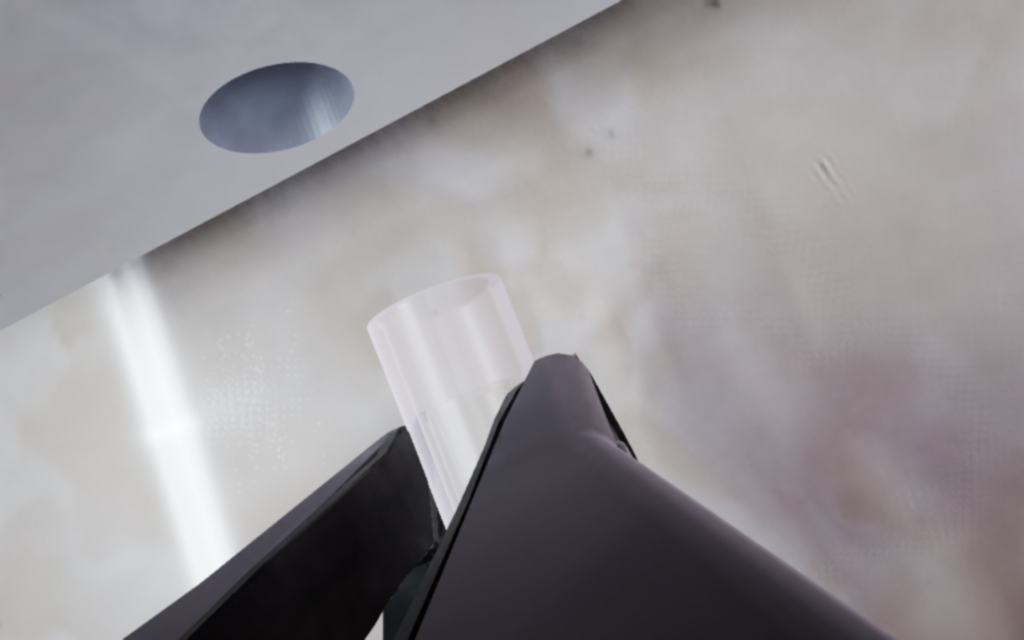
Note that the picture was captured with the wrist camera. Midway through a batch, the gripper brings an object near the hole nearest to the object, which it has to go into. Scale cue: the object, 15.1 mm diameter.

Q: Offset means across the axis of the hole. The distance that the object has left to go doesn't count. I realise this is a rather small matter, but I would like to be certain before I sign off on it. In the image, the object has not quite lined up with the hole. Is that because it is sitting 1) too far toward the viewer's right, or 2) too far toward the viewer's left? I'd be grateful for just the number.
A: 1
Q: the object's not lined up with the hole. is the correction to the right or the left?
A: to the left
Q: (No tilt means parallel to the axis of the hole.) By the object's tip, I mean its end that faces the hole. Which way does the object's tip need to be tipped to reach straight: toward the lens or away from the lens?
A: Away from the lens, by 4°.
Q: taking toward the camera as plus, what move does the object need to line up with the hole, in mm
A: +3.1 mm
